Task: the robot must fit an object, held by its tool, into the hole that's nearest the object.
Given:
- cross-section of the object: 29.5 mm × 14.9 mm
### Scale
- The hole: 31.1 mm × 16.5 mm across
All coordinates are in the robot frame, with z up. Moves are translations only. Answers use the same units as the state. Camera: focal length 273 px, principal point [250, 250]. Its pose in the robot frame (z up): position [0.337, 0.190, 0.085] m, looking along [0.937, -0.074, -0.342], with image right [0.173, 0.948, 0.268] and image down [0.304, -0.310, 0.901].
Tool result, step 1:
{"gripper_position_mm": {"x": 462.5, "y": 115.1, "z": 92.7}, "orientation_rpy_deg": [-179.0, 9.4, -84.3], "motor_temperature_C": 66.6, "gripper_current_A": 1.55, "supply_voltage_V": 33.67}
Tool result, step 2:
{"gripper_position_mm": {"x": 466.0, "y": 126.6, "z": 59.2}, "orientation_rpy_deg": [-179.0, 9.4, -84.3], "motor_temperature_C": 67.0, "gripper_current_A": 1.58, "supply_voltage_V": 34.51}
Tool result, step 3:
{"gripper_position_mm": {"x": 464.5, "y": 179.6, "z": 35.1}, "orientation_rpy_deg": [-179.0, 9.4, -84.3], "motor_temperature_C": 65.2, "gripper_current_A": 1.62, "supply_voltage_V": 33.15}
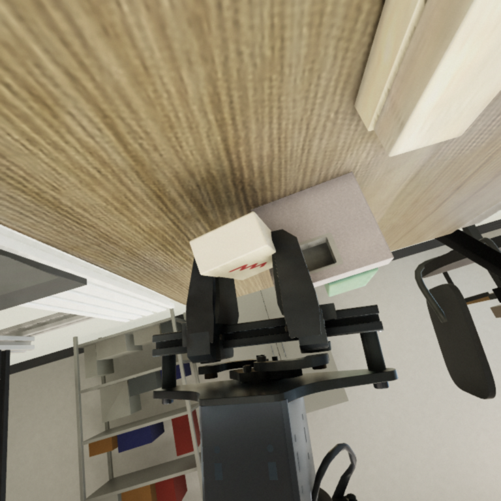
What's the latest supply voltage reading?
33.15 V
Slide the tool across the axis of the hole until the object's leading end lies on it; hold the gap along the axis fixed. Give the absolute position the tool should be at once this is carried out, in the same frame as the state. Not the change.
{"x": 462.5, "y": 204.9, "z": 42.6}
